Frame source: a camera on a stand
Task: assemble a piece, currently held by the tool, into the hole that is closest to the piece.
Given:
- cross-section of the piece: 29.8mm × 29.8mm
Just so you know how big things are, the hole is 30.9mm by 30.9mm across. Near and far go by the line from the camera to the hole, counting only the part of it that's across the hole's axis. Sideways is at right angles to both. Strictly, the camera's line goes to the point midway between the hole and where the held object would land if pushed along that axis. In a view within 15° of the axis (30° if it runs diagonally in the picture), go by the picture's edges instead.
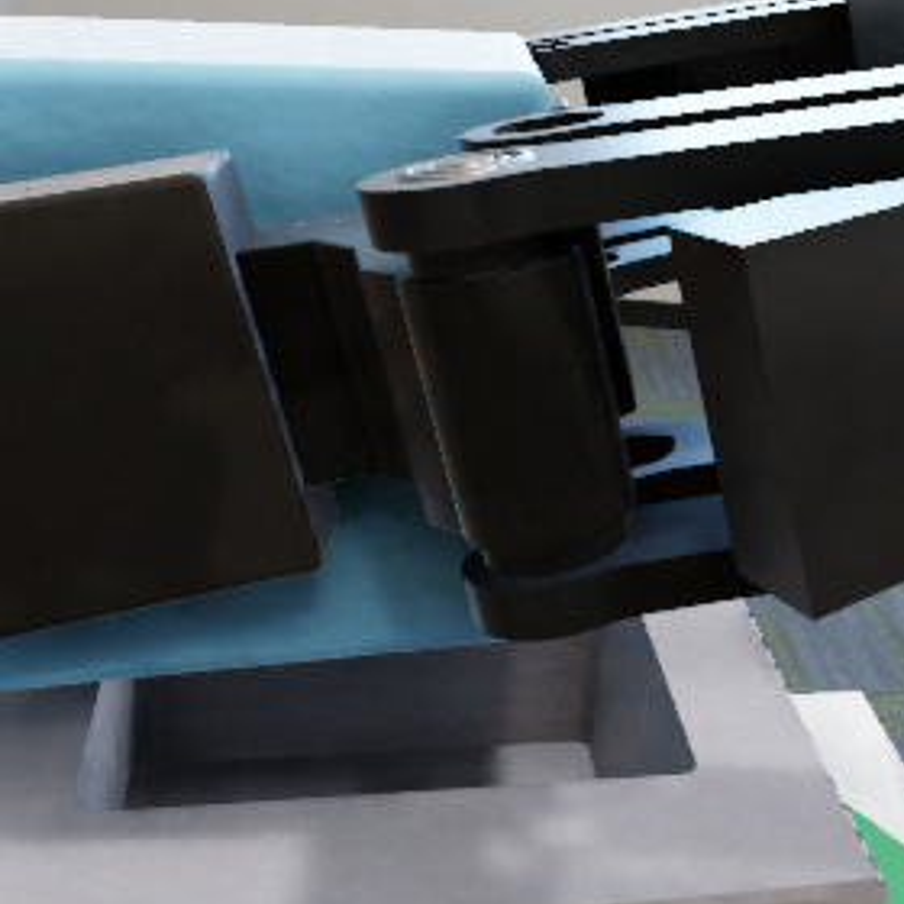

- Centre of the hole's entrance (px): (399, 645)
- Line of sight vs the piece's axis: 68°
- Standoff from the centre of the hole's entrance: 5.7 mm
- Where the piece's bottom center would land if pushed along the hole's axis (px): (284, 643)
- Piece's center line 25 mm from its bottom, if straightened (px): (313, 143)
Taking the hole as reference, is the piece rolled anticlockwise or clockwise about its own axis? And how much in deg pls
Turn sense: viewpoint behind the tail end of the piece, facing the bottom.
Clockwise, 4°
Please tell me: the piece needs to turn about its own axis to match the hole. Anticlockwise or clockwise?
Anticlockwise
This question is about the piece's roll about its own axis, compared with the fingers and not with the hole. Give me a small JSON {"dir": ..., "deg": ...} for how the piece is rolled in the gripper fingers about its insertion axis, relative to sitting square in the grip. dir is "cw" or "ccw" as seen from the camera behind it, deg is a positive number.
{"dir": "ccw", "deg": 2}
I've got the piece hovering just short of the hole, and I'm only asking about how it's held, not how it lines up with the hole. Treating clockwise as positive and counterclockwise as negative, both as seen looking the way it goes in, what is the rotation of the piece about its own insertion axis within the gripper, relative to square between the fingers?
-2°
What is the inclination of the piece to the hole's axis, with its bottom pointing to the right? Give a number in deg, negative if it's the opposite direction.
7
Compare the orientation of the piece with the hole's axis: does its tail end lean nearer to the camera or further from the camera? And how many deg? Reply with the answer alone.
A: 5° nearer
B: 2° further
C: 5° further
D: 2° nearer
C
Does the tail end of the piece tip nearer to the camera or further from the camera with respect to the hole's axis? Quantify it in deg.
Further, 5°
